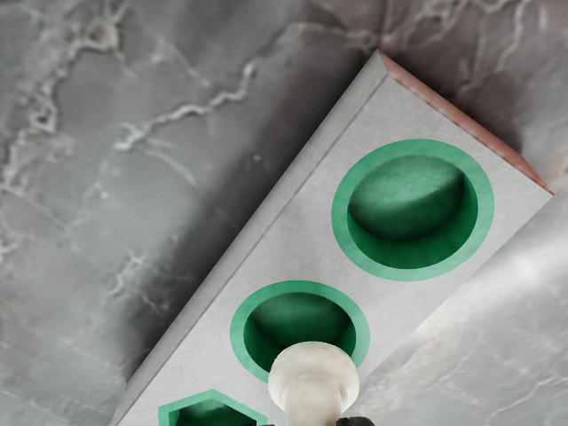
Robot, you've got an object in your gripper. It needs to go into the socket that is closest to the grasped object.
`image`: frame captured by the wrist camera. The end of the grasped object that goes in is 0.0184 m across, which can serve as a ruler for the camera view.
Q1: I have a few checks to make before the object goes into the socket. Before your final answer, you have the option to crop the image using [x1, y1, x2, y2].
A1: [150, 156, 420, 426]
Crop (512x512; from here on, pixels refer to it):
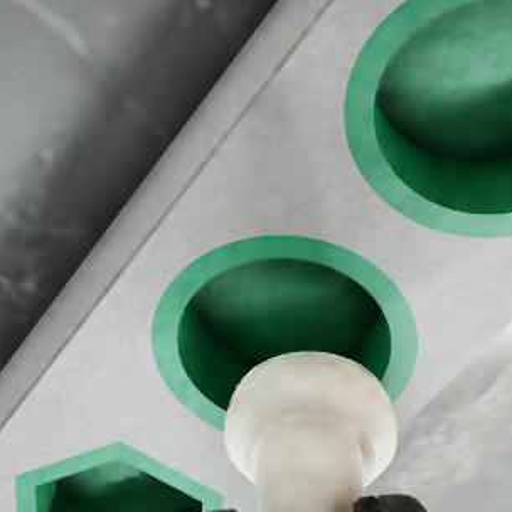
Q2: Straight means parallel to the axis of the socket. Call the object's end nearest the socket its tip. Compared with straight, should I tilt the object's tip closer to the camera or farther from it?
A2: Farther from the camera.
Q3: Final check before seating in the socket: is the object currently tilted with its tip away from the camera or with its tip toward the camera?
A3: It is tilted with its tip 4.0° toward the camera.
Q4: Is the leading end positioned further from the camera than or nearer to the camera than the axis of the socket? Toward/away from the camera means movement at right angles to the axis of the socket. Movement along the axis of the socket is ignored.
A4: Further
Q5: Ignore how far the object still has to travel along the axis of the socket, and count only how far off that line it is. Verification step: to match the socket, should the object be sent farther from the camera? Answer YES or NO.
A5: NO
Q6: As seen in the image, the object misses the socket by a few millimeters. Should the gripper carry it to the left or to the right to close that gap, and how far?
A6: To the left, 3 mm
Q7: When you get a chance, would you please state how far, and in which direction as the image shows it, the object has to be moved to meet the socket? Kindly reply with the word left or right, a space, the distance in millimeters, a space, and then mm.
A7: left 3 mm
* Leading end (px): (310, 405)
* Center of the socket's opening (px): (283, 346)
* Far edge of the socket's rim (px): (282, 426)
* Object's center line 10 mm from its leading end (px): (310, 480)
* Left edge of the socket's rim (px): (176, 341)
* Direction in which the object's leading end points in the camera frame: [0.04, -0.52, 0.85]
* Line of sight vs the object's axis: 47.1 degrees
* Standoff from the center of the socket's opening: 3 mm
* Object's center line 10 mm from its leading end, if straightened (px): (309, 475)
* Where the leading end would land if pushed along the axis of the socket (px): (310, 385)
